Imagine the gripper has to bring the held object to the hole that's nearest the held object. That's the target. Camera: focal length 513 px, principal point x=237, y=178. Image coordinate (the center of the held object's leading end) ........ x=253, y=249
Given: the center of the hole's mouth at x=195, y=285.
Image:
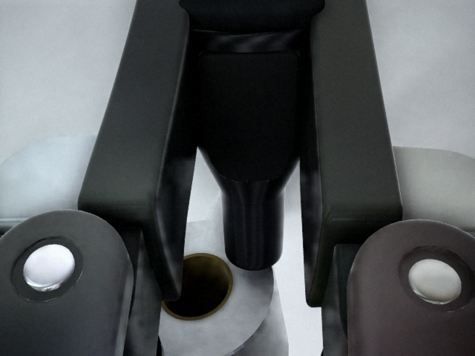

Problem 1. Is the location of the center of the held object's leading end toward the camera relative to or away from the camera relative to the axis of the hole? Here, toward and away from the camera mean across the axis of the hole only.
Away
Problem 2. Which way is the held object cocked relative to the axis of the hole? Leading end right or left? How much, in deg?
Left, 10°
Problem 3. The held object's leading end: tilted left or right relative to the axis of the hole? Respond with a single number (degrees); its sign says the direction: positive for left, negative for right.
10
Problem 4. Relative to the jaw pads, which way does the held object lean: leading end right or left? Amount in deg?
Right, 1°
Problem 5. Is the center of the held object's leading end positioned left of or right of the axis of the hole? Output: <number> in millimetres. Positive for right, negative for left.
12.5
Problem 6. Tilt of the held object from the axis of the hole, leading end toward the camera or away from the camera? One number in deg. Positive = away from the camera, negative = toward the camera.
-7
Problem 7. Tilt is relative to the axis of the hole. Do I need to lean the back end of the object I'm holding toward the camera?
Yes.
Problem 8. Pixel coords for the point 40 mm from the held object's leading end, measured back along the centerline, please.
x=251, y=52
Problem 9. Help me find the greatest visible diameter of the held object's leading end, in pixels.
58 px
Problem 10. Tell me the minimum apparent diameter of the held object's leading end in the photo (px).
43 px
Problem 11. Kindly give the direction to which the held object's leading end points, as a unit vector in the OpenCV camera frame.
[0.03, 0.76, 0.65]
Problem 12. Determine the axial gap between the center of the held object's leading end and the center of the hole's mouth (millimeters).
3.2 mm
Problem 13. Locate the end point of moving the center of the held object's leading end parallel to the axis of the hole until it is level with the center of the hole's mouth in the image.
x=256, y=258
